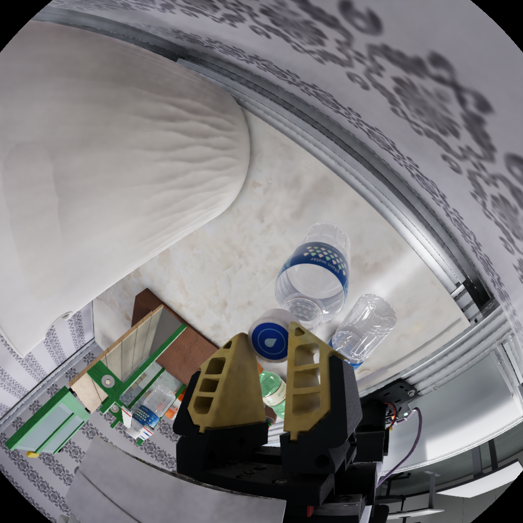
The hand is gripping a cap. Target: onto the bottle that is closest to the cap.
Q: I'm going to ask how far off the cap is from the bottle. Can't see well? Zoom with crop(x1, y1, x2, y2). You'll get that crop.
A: crop(230, 280, 340, 390)
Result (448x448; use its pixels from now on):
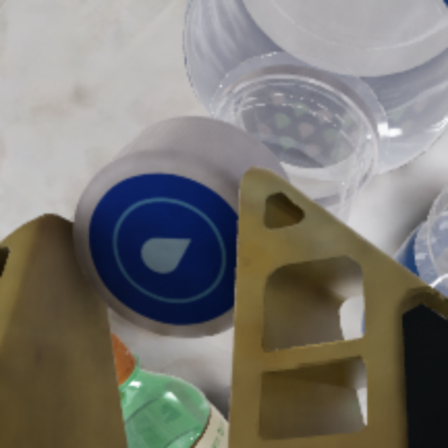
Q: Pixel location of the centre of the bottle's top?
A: (273,197)
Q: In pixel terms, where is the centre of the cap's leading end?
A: (200,209)
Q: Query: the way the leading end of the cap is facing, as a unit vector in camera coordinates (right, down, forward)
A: [0.36, -0.13, 0.92]
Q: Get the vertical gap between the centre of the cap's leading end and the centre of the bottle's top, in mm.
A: 11
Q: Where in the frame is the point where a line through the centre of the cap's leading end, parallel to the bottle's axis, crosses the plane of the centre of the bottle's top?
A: (221,164)
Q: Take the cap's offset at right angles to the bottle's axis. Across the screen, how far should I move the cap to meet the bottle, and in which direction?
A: 10 mm to the right
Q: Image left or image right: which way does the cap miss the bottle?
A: Image left
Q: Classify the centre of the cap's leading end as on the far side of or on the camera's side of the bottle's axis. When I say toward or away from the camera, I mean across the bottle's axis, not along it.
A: Camera's side
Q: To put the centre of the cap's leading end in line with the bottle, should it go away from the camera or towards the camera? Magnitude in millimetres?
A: 2 mm away
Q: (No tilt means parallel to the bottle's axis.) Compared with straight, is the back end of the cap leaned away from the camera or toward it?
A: Toward the camera
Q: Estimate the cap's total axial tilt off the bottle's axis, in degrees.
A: 17
